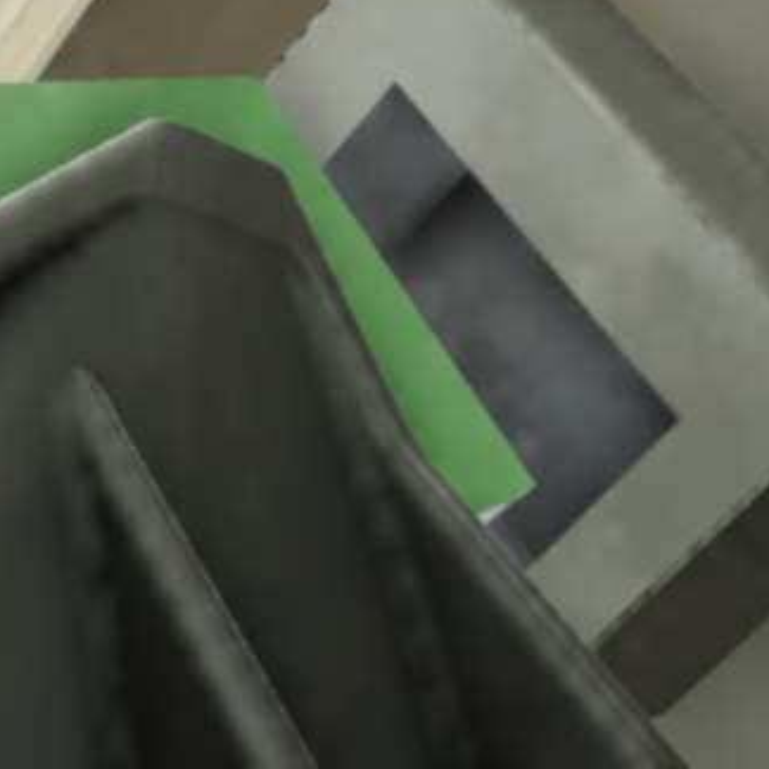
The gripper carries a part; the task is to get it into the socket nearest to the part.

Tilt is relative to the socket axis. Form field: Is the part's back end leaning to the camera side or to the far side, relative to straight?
The back end leans 3° to the camera side.
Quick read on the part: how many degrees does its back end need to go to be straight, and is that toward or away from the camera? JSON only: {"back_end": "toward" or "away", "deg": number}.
{"back_end": "away", "deg": 3}
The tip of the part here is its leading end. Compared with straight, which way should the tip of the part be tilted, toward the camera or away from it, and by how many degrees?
Toward the camera, 3°
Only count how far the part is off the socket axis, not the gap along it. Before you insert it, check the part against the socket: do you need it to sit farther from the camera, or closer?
Closer
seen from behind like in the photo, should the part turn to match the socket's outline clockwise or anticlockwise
anticlockwise
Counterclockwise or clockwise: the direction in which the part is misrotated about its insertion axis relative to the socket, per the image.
clockwise
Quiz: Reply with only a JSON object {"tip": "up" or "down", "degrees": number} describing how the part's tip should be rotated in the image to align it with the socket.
{"tip": "down", "degrees": 11}
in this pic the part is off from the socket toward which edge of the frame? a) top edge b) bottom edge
b
